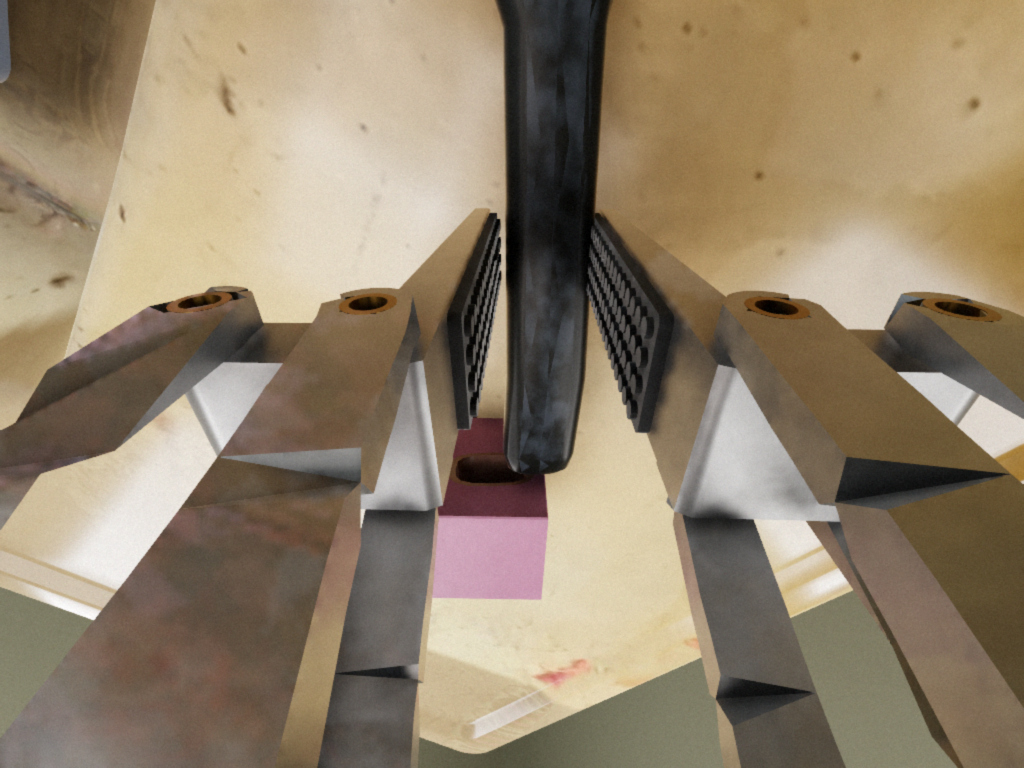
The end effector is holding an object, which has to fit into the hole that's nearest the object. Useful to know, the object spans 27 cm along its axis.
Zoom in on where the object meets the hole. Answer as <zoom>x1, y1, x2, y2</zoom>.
<zoom>320, 90, 730, 500</zoom>
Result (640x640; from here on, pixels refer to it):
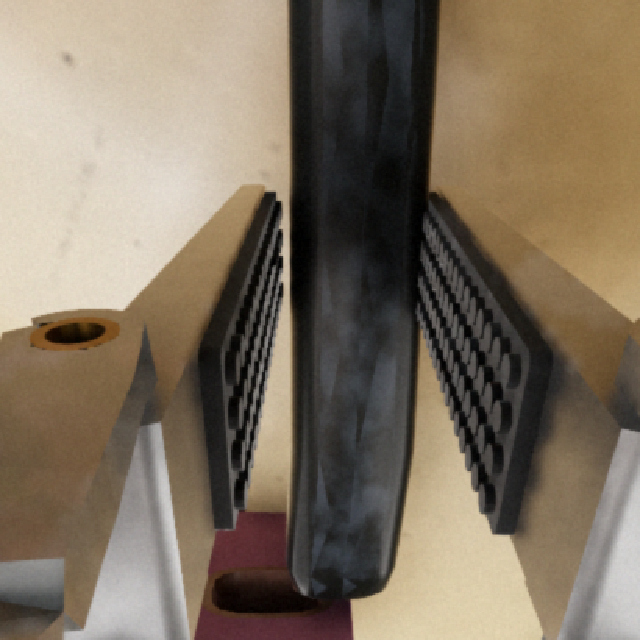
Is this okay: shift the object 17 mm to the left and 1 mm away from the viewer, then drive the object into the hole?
Yes. It's already straight, so go ahead.
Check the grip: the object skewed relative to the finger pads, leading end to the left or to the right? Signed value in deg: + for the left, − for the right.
0
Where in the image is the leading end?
(338, 589)
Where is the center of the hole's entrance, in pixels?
(267, 590)
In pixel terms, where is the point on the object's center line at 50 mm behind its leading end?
(345, 402)
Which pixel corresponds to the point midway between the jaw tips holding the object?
(348, 250)
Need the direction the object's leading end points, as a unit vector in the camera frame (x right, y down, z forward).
[0.00, 0.86, 0.51]
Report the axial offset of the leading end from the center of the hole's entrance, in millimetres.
2 mm
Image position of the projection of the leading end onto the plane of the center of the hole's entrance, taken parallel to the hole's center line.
(338, 594)
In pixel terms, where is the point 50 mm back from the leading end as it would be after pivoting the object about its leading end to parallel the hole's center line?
(350, 404)
